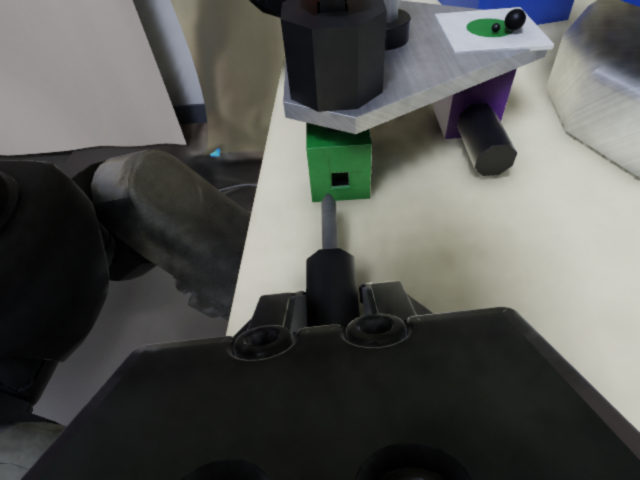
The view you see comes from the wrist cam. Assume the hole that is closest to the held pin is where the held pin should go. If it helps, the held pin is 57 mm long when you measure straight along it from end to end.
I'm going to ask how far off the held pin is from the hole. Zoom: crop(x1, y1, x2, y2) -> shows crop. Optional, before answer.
crop(260, 140, 410, 290)
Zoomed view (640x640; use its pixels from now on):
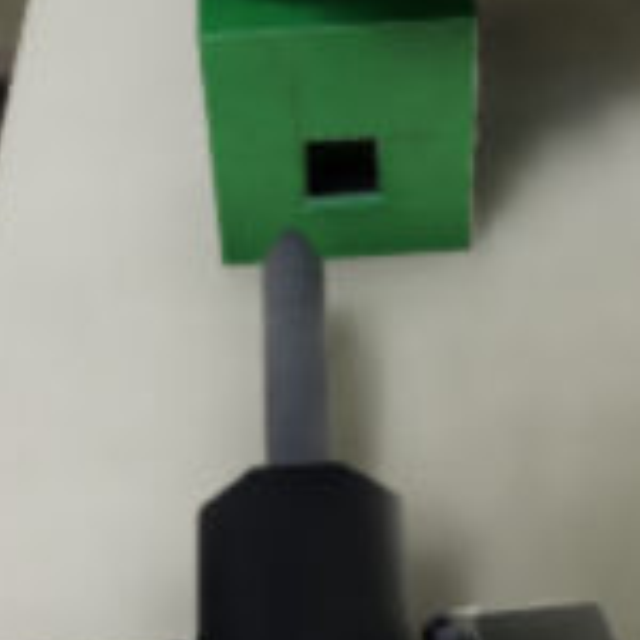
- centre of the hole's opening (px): [342, 171]
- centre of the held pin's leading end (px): [291, 235]
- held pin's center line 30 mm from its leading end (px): [303, 533]
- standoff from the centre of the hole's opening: 9.4 mm
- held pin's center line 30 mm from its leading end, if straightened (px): [301, 529]
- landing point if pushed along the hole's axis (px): [288, 159]
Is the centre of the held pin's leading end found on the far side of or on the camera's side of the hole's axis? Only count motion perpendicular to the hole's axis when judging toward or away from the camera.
camera's side
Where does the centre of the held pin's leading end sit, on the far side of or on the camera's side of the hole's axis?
camera's side
